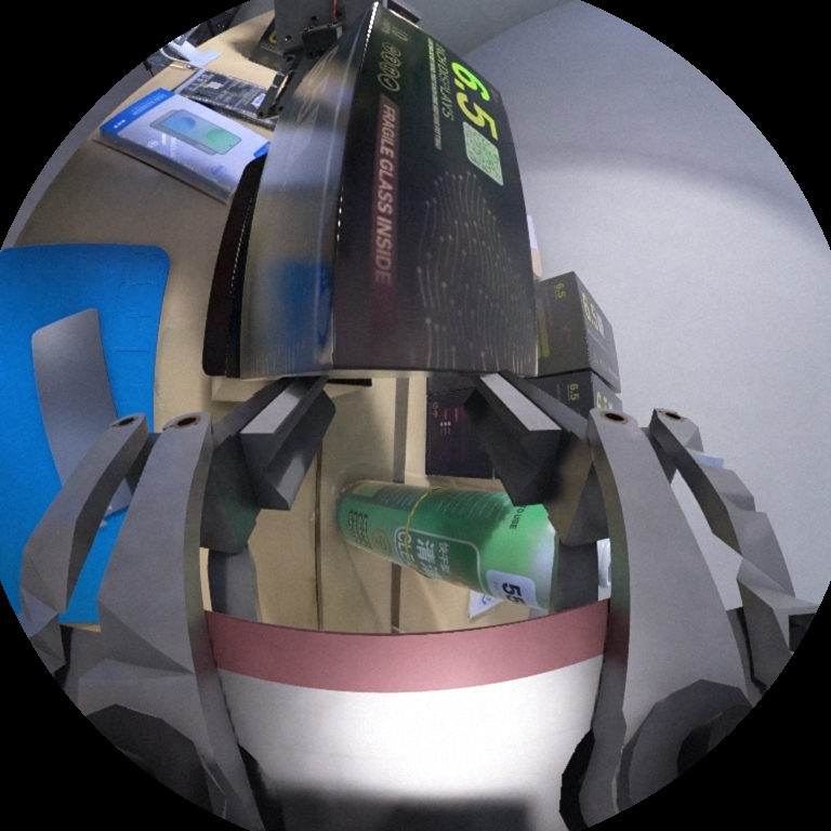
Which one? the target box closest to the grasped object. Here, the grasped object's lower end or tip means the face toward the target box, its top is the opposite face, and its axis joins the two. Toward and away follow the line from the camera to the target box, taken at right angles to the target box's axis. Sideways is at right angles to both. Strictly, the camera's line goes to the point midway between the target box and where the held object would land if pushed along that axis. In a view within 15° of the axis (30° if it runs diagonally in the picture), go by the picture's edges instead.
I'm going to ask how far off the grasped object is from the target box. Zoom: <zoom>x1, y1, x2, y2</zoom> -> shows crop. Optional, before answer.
<zoom>60, 100, 530, 570</zoom>
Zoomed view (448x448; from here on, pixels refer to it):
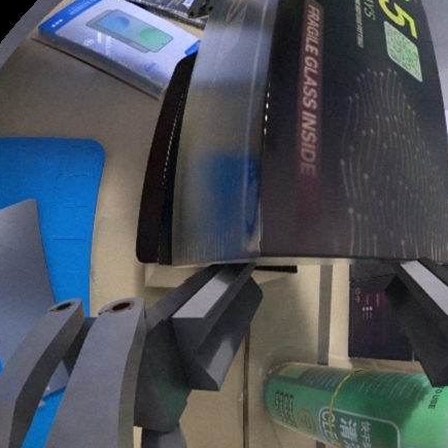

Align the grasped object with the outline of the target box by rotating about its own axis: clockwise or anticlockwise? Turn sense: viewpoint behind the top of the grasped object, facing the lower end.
clockwise
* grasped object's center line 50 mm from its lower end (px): [306, 89]

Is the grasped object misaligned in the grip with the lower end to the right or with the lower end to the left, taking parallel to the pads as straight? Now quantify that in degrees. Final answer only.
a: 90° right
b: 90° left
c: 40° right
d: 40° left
d

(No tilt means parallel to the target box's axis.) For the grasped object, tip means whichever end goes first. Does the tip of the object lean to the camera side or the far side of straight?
It leans to the far side, by 7°.
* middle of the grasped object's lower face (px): [257, 126]
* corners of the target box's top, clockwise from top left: [198, 48], [297, 85], [298, 273], [155, 265]
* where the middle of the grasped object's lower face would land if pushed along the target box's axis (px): [239, 146]
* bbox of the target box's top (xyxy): [155, 48, 298, 273]
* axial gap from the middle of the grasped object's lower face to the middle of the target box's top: 25.3 mm
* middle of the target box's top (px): [239, 146]
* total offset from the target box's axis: 0.4 mm
